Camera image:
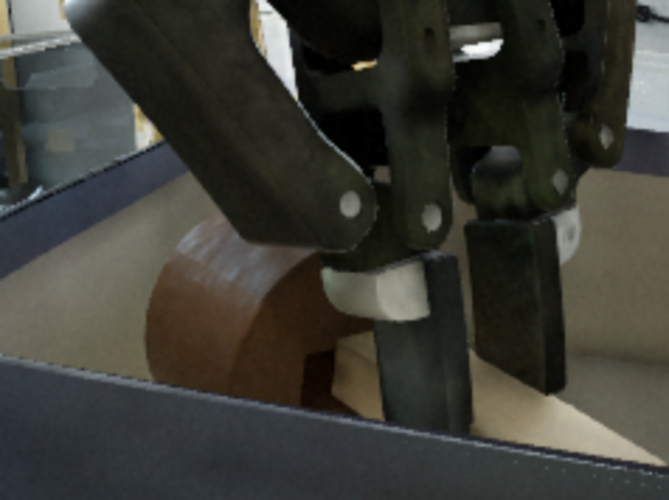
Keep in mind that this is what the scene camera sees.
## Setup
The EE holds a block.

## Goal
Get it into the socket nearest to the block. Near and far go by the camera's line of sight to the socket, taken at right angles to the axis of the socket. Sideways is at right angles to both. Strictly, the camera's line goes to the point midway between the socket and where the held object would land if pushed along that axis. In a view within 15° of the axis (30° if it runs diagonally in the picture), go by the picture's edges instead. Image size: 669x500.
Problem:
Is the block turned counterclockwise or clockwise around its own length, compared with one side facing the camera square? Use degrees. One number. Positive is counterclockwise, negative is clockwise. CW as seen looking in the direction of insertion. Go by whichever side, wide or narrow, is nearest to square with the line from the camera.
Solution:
34
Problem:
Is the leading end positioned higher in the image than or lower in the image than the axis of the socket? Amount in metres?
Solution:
higher, 0.008 m
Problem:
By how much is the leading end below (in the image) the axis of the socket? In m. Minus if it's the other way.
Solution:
-0.008
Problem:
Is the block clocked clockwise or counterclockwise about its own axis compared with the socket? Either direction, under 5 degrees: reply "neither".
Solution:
neither
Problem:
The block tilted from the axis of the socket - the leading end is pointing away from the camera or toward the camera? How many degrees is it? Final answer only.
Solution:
toward, 1 degree
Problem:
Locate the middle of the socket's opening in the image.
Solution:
[346, 376]
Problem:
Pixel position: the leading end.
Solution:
[374, 356]
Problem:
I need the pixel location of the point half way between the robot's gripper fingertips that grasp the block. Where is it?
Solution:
[476, 406]
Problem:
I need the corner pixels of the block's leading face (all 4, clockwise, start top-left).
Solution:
[335, 338], [415, 318], [408, 372], [330, 395]
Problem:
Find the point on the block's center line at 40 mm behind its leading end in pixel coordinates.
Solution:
[490, 429]
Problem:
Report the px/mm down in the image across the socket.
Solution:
4.1
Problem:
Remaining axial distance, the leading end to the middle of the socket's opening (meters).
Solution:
0.003 m
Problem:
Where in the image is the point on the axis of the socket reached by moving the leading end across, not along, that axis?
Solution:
[354, 382]
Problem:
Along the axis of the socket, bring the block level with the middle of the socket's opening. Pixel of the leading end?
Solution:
[365, 351]
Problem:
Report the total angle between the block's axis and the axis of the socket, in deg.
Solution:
1 degree
